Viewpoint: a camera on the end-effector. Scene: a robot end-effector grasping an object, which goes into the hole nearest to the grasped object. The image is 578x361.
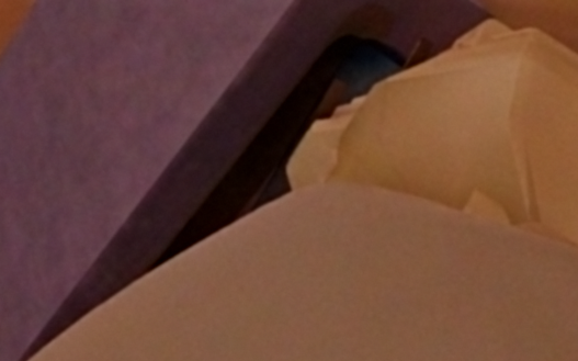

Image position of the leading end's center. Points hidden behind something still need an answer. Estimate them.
[270, 194]
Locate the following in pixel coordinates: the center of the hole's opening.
[239, 186]
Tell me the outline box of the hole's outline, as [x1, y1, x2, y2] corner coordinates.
[103, 31, 377, 327]
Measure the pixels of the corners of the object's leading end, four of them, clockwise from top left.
[351, 32], [377, 42], [203, 329], [167, 341]
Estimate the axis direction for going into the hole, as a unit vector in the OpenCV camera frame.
[-0.71, -0.70, 0.11]
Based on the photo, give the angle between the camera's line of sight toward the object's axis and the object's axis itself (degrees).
70
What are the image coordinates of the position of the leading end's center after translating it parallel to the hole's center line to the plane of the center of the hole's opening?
[243, 167]
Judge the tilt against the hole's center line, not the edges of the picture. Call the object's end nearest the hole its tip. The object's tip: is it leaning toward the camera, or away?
away
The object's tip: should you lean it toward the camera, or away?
toward
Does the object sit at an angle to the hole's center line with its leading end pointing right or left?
Left
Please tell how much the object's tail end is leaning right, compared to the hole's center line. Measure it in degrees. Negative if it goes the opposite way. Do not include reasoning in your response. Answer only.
7
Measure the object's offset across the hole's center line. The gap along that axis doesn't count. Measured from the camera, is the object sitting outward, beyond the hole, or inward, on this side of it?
Inward
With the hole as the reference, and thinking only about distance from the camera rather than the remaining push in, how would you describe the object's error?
Closer to the camera than the target
